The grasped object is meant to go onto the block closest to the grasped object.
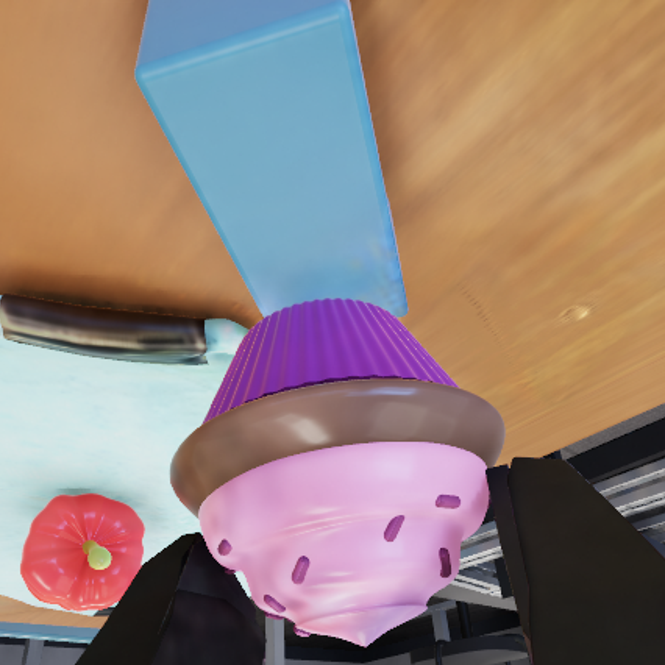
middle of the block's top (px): [302, 225]
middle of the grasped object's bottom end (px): [322, 346]
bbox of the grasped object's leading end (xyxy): [237, 291, 404, 388]
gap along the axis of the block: 17 mm
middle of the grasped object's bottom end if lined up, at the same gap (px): [306, 296]
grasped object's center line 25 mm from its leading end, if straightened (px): [330, 468]

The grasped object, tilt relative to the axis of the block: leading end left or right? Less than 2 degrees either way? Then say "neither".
left

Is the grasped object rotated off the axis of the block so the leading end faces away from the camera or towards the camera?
towards

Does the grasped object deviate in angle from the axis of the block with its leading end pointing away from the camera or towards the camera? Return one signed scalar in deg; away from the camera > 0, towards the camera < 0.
-6.1

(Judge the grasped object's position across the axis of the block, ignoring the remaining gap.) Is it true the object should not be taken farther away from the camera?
Yes

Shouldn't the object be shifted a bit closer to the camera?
Yes
